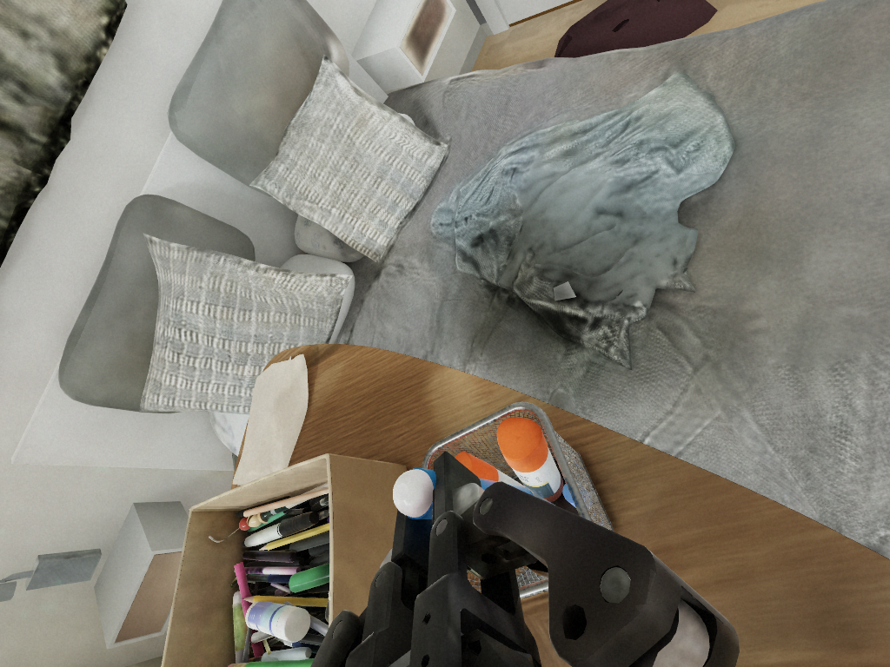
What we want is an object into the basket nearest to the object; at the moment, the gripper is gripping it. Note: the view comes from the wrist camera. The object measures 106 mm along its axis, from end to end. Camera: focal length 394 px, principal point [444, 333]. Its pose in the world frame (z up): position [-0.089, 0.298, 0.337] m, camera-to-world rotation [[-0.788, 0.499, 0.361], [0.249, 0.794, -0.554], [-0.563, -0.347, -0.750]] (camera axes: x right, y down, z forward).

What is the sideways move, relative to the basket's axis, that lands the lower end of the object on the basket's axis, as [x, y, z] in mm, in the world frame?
[15.9, -6.3, 0.0]
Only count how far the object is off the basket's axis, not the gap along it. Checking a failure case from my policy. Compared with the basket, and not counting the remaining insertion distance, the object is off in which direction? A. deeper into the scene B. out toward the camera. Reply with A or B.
B
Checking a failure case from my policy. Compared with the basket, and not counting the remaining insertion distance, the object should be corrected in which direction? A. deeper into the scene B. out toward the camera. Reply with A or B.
A
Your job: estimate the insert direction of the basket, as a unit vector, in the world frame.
[0.00, 0.00, -1.00]
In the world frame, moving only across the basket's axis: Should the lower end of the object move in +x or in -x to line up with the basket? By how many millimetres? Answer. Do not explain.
+x, 15.9 mm
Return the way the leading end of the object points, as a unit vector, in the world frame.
[0.01, 0.01, -1.00]
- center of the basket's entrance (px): [496, 500]
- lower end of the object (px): [520, 502]
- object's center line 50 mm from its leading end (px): [477, 498]
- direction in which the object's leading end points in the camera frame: [0.56, 0.36, 0.75]
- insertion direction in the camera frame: [0.56, 0.35, 0.75]
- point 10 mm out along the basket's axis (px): [487, 500]
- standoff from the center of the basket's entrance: 2.7 mm
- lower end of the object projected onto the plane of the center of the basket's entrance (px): [522, 502]
